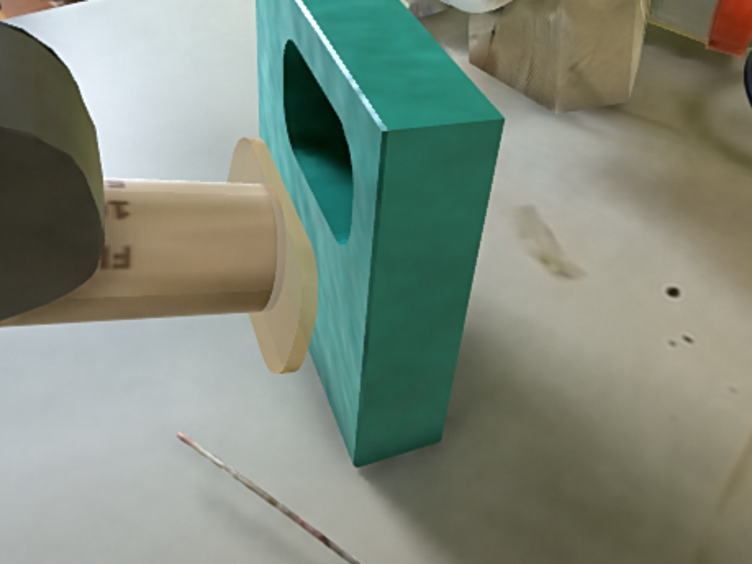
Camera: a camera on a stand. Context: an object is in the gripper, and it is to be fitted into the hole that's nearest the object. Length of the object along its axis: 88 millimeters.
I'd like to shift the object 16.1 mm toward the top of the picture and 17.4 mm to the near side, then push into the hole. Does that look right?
No. That move goes the wrong way. Tilt the object's back end 10° toward the bottom of the picture and 7° to the far side, pivoting on its leading end. Shift the object 16.1 mm toward the top of the picture and 17.4 mm to the far side. Then push it straight in.
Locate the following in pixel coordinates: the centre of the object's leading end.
(272, 247)
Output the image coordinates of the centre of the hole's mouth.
(313, 138)
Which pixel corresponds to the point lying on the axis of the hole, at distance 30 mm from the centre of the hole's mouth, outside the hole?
(119, 158)
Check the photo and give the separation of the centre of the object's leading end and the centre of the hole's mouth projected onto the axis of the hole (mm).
12.7 mm
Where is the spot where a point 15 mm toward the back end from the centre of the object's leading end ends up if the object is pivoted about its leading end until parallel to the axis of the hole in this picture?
(159, 266)
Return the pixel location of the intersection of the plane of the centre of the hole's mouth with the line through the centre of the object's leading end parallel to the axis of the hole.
(357, 233)
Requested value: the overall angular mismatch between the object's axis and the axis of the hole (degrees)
12°
